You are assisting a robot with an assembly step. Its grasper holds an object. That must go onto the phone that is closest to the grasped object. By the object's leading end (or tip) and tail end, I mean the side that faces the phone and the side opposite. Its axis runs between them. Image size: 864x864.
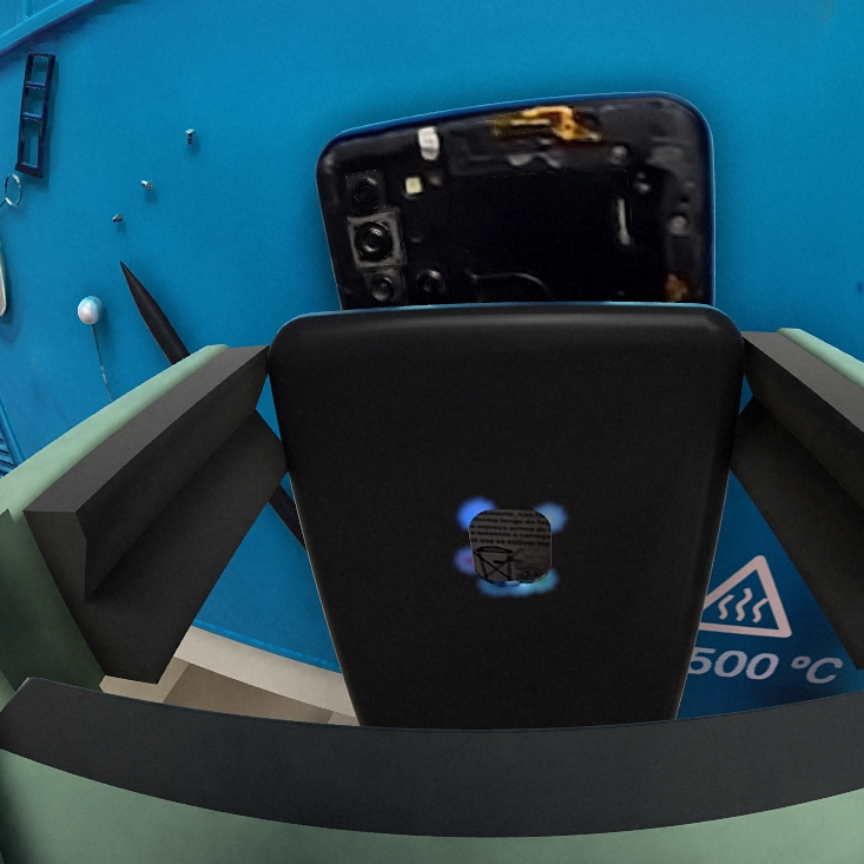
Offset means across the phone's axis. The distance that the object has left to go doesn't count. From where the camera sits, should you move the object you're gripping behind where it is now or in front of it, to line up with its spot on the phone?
In front
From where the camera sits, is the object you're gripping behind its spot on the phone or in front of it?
Behind
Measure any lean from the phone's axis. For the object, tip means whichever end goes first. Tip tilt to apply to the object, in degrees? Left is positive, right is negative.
-10°
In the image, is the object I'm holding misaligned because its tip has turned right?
No
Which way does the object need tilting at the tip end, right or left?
Right
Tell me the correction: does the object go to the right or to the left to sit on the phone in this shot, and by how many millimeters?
To the left, 8 millimeters
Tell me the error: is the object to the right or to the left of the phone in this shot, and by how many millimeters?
To the right, 8 millimeters
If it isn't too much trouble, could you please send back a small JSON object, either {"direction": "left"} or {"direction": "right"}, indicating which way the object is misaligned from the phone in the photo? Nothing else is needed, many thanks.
{"direction": "right"}
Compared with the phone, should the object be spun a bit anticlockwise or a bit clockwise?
anticlockwise
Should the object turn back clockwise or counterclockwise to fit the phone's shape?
counterclockwise
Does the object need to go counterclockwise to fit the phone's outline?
Yes
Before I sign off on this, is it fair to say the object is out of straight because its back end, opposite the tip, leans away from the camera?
No
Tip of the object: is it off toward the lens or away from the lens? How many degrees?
Away from the lens, 9°
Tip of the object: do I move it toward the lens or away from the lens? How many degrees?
Toward the lens, 9°
